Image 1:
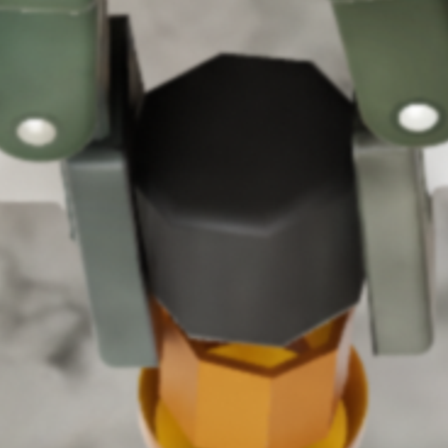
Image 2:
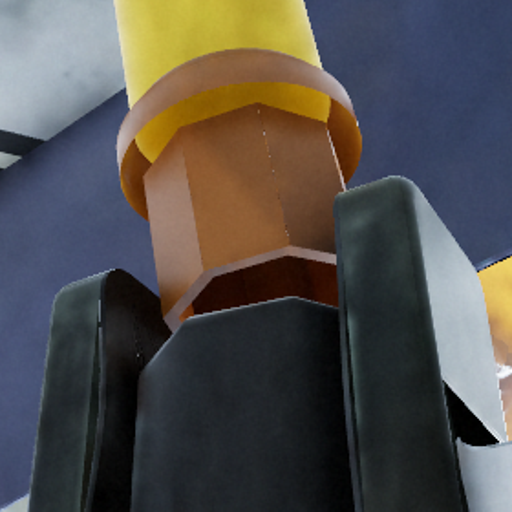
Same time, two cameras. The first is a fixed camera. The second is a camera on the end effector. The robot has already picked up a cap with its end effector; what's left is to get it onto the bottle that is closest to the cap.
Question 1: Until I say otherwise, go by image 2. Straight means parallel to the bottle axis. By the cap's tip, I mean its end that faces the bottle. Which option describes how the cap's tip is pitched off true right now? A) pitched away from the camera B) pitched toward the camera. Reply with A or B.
A

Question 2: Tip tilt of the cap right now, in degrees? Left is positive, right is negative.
-8°
